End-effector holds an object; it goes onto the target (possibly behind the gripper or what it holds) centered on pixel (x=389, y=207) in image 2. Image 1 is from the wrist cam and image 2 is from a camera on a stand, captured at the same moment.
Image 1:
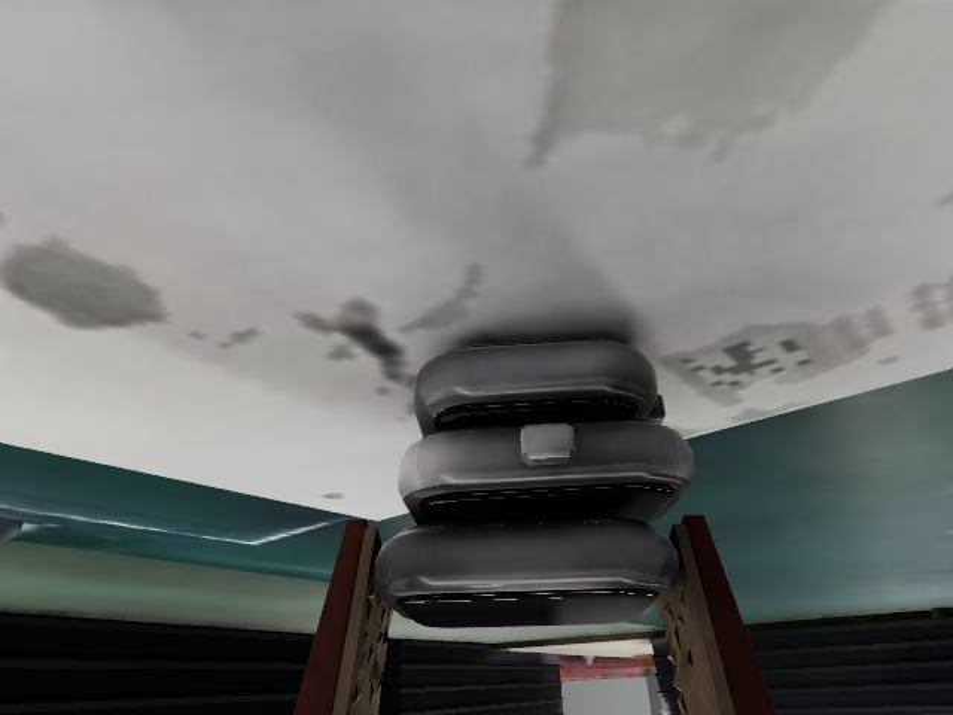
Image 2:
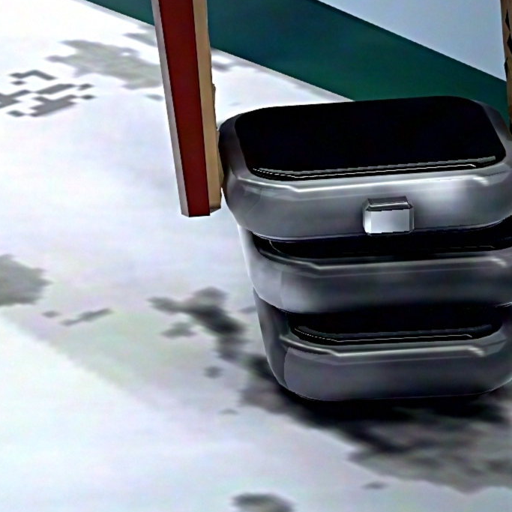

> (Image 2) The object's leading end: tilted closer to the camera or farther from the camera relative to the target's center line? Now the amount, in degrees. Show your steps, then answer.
Leading end at (369, 209)
10 mm back along its center line: (368, 155)
If it were straight, that would be at (369, 156)
The difference has a component of 0.8 px farther from the camera
At about 2.21 px/mm, that's 0.8 / 2.21 = 0.4 mm
Its rear end leans asin(0.4 / 10) = 2° that way, so its leading end points closer to the camera
Answer: 2 degrees closer
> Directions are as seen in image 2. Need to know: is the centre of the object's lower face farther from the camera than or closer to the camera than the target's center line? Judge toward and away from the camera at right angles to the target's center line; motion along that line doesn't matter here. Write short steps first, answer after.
Image 2: leading end at (369, 209), target at (389, 207)
Image 1: leading end at (522, 535), target at (543, 519)
Let g be the gap along the axis, d the offset away from image 2's camera, and s the offset to the right in image 2
s ≈ -3.3 mm
In image 2 it looks -0.5 mm out along the axis: 0.92 g + 0.39 d = -0.5
In image 1 it looks 2.8 mm out along the axis: 0.98 g - 0.22 d + 0.04 s = 2.8
Solving: g = 1.8 mm, d = -5.5 mm
Answer: closer
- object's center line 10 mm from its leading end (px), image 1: (525, 591)
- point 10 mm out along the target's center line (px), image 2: (389, 153)
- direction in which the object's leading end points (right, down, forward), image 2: [0.05, 0.94, 0.33]
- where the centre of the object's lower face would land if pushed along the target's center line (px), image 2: (369, 219)
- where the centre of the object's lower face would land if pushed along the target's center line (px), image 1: (521, 526)
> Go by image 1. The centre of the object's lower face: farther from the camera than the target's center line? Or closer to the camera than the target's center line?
farther
